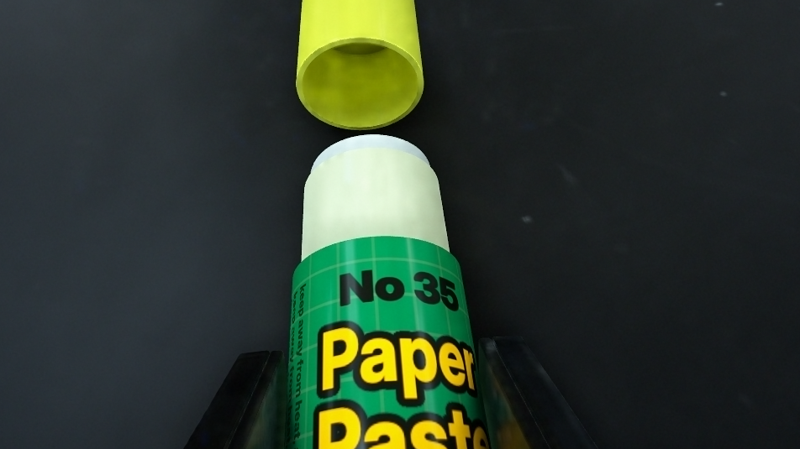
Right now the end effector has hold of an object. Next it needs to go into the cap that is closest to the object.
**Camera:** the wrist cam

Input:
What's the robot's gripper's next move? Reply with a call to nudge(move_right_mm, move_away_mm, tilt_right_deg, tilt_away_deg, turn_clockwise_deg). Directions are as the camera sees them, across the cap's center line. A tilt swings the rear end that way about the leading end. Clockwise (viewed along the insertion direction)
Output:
nudge(-1.8, 2.6, -1, 5, 0)
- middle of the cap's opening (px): [360, 89]
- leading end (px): [370, 174]
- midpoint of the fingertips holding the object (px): [385, 400]
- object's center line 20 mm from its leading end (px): [375, 258]
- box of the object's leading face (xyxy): [310, 132, 430, 209]
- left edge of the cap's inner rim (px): [302, 90]
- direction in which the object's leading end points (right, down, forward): [-0.06, -0.82, 0.57]
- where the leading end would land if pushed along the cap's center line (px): [367, 81]
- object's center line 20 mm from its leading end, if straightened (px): [373, 262]
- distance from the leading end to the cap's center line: 3.2 mm
